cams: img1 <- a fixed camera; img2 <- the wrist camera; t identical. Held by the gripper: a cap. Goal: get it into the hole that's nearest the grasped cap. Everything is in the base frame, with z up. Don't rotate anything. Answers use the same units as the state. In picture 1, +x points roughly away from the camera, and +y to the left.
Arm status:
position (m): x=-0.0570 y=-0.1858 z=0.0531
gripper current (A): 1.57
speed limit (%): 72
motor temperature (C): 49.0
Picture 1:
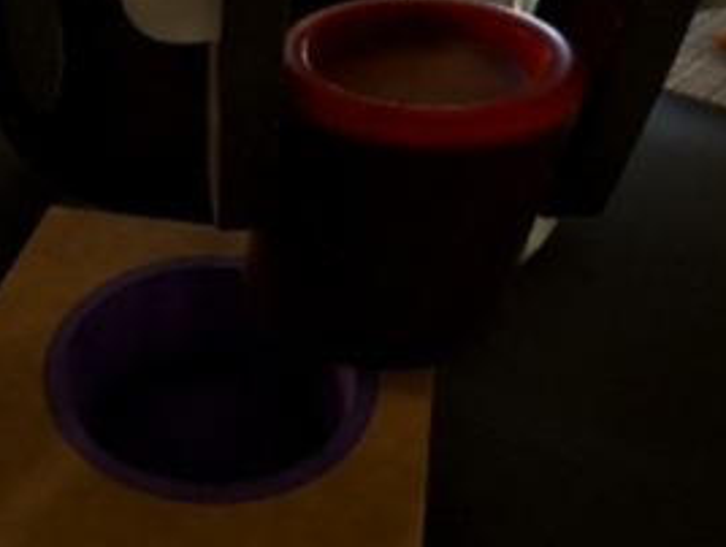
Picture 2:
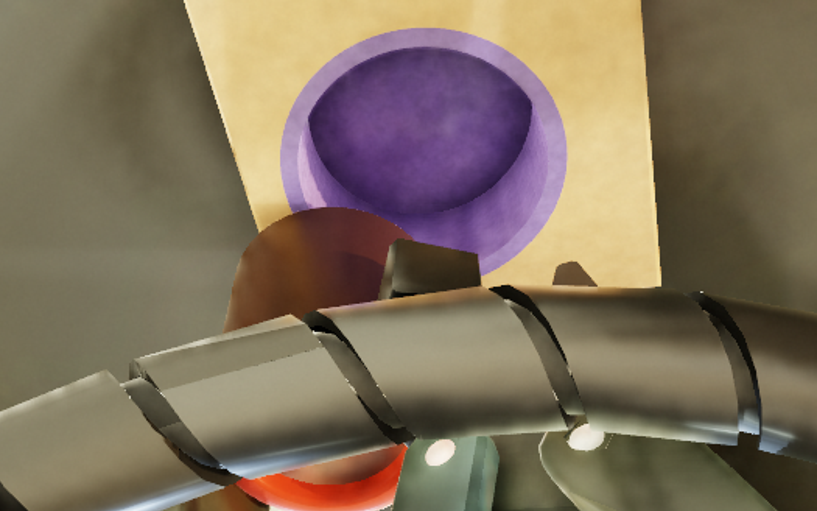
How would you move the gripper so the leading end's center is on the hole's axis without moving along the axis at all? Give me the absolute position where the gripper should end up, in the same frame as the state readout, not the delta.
x=-0.0744 y=-0.1607 z=0.0531
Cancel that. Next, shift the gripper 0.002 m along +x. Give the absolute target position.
x=-0.0550 y=-0.1858 z=0.0531
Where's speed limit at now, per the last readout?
72%
